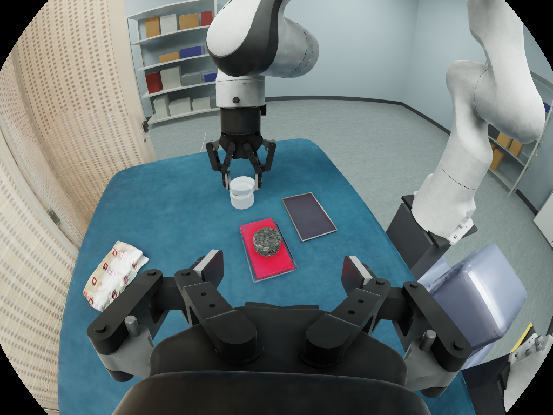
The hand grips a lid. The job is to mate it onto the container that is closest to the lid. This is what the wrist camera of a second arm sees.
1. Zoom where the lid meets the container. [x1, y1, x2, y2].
[190, 130, 290, 230]
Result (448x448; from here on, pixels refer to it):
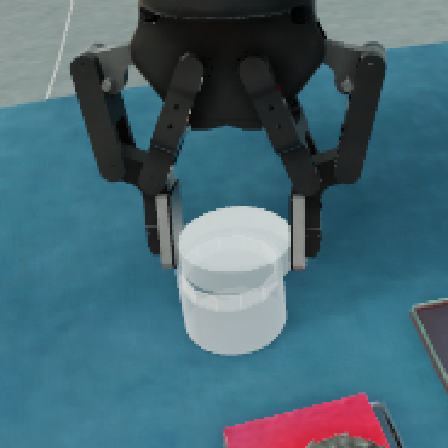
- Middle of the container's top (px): [229, 265]
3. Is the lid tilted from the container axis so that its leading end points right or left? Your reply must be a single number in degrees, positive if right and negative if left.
-2
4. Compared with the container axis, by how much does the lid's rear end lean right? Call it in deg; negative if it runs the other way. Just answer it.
+2
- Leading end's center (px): [237, 258]
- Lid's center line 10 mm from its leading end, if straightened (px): [235, 241]
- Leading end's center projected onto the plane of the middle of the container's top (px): [238, 266]
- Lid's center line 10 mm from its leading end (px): [235, 241]
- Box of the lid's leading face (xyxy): [180, 226, 293, 293]
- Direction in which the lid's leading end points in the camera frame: [-0.03, 0.75, 0.66]
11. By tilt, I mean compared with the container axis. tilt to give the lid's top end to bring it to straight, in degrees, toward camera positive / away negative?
+2°
